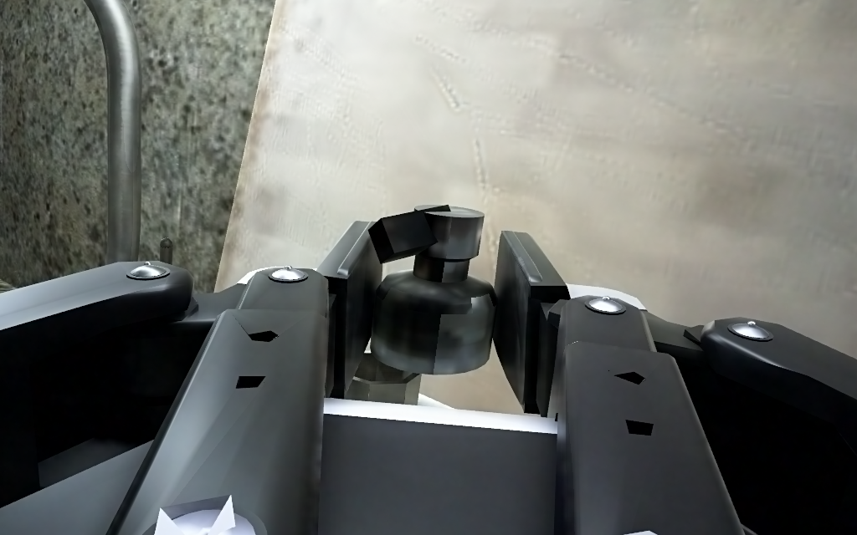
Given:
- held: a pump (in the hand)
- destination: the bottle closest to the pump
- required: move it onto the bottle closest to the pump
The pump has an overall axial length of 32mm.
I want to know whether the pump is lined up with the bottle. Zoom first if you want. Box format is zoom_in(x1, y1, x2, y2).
zoom_in(210, 50, 540, 380)
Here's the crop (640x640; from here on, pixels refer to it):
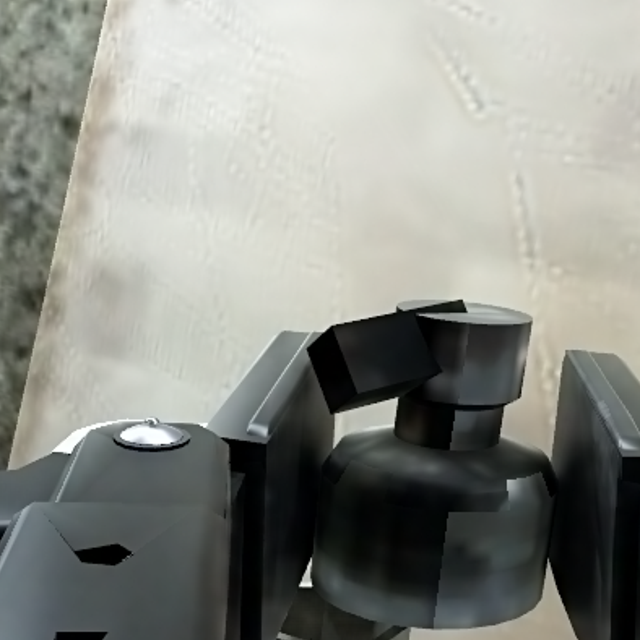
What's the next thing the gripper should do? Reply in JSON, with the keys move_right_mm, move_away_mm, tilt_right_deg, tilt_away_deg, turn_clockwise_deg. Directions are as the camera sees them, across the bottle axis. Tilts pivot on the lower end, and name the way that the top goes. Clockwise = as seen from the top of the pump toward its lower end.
{"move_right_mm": -11.1, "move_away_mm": -0.1, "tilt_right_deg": 0, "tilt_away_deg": 2, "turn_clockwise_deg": 0}
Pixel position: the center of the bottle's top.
[320, 612]
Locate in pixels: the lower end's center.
[426, 586]
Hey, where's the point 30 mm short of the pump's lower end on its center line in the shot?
[464, 313]
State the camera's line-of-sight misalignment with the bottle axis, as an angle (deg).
68.9°
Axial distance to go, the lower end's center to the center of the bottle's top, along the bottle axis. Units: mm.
4.5 mm
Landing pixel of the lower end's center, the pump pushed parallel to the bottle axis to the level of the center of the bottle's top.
[421, 625]
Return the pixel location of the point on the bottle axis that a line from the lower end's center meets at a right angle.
[325, 573]
